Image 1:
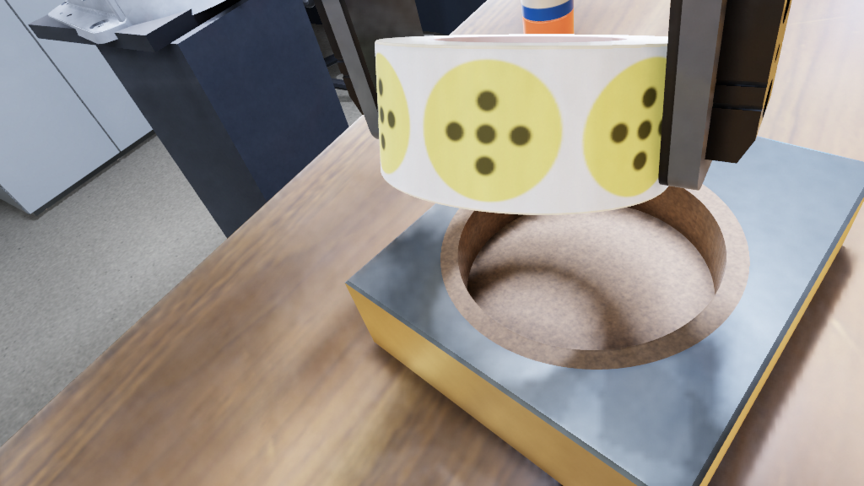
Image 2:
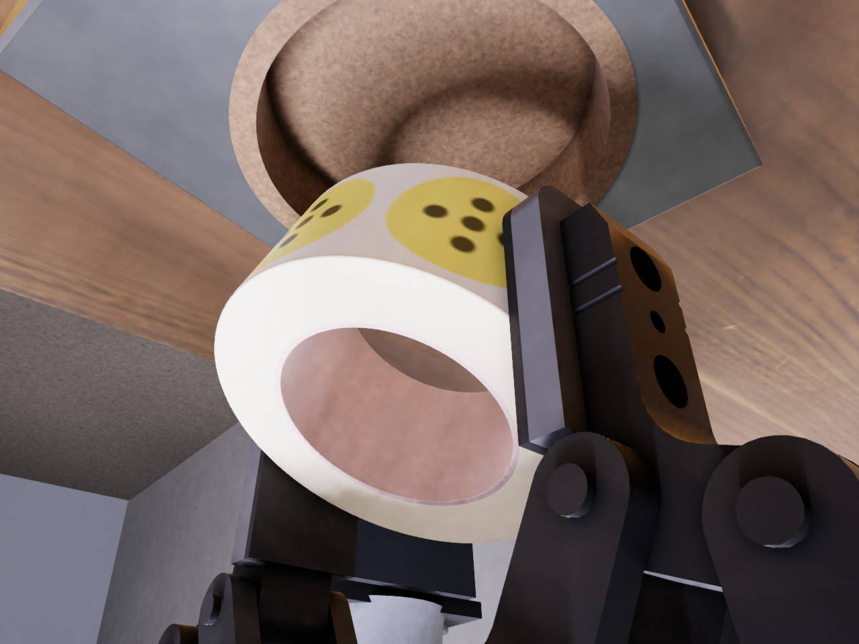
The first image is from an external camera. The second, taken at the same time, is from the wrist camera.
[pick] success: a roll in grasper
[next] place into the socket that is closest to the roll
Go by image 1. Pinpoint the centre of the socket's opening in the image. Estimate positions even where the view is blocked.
(582, 241)
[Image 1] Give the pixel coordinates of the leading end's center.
(519, 167)
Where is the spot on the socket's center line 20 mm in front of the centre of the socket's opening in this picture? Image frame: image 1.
(582, 183)
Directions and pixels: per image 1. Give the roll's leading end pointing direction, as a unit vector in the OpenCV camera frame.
[0.01, 0.92, 0.39]
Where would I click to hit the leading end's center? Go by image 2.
(443, 317)
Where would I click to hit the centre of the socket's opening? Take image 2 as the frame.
(433, 148)
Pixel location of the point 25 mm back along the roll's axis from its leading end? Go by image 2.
(397, 412)
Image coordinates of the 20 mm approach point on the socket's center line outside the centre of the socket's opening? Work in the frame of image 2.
(438, 223)
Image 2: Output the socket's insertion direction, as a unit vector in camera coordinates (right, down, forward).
[-0.03, -0.82, 0.57]
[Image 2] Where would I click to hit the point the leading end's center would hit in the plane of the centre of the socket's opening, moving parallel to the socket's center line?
(436, 203)
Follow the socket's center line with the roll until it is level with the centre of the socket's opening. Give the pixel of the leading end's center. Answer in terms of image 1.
(529, 256)
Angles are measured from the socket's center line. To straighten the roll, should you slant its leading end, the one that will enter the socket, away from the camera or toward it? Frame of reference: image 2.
toward
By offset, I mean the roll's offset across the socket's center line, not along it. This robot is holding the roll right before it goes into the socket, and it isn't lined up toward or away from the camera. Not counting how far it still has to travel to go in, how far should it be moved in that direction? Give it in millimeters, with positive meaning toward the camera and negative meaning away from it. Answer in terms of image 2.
+14.9 mm
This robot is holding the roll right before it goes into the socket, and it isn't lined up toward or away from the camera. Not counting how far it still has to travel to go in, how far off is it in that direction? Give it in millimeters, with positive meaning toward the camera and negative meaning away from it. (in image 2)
-14.9 mm
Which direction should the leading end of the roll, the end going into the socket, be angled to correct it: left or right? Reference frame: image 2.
left
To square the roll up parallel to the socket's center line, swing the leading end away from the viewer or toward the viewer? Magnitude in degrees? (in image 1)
Away, 23 deg
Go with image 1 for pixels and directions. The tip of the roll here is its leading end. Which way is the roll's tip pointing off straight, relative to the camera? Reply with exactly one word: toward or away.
toward
